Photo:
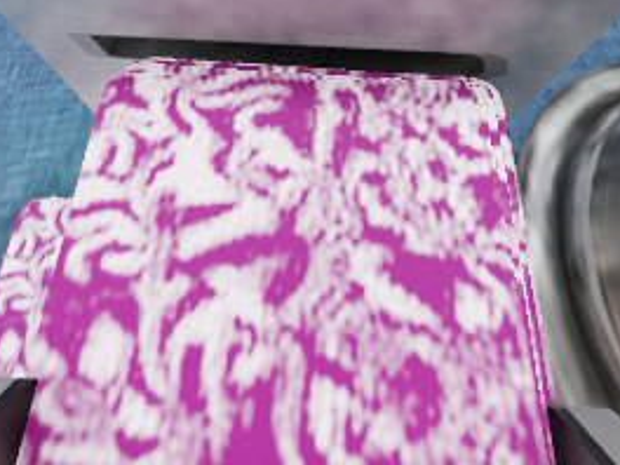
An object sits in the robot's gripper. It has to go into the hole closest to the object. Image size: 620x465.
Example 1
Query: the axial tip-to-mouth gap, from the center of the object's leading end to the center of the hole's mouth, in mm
2 mm
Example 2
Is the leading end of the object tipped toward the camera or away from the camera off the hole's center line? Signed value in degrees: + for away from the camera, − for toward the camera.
-2
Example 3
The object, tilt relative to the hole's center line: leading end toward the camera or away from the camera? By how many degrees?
toward, 2°
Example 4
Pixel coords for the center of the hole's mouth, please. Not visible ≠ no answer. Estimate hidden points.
(290, 56)
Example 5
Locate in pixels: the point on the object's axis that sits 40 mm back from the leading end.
(293, 421)
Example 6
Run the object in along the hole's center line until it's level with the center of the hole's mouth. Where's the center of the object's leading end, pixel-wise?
(311, 57)
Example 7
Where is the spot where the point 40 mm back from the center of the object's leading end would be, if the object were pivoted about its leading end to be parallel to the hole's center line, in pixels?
(292, 422)
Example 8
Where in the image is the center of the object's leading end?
(310, 69)
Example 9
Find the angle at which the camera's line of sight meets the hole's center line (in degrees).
67°
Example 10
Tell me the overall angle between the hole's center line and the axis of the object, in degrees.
2°
